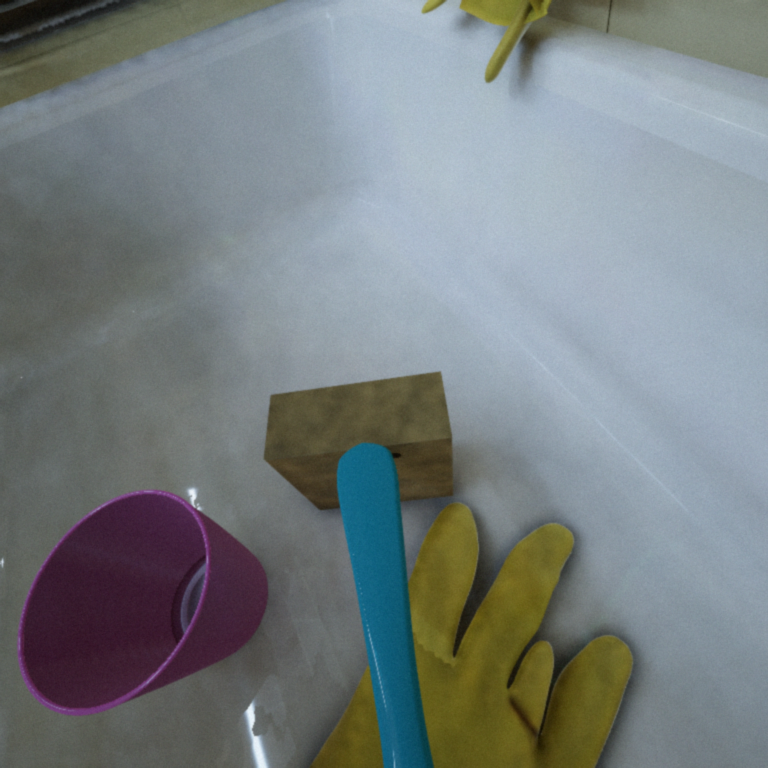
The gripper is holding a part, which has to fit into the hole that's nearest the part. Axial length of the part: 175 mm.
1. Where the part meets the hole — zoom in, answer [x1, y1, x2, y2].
[190, 390, 510, 710]
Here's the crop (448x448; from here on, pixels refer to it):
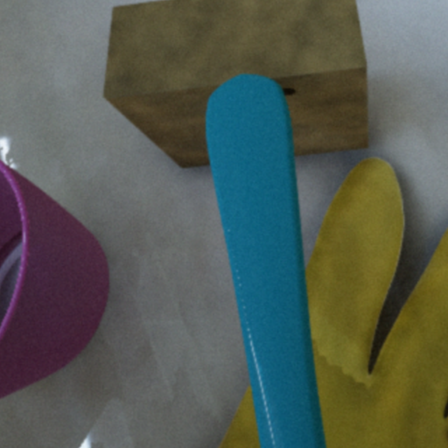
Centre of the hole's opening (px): (257, 94)
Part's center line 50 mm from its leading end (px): (266, 252)
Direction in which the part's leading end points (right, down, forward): [-0.15, -0.68, 0.72]
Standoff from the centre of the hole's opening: 1.7 mm
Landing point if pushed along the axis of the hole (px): (241, 73)
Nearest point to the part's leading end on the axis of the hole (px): (257, 99)
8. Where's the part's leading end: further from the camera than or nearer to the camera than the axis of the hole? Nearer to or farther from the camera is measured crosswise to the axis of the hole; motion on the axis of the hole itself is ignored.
Nearer
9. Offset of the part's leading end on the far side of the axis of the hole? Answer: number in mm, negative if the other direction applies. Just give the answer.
-16.9
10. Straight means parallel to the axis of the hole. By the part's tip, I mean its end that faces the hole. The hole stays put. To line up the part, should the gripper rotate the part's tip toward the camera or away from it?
Rotate the tip 13° toward the camera.
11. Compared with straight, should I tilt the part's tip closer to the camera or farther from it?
Closer to the camera.
